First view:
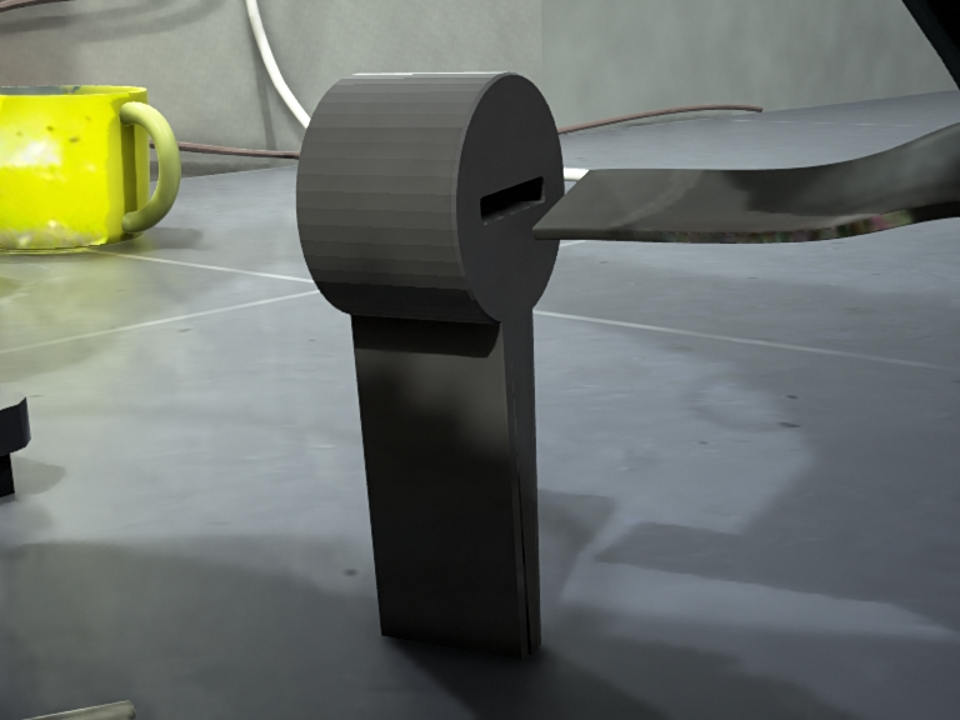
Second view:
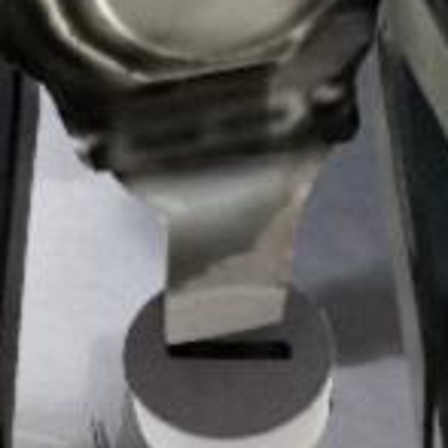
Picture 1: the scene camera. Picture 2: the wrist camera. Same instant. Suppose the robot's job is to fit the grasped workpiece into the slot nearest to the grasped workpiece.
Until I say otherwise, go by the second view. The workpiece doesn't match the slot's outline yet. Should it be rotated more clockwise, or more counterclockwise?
It should be rotated more clockwise.
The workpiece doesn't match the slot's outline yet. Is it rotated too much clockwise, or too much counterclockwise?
It's rotated too much counterclockwise.
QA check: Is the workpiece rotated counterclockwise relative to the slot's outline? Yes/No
Yes
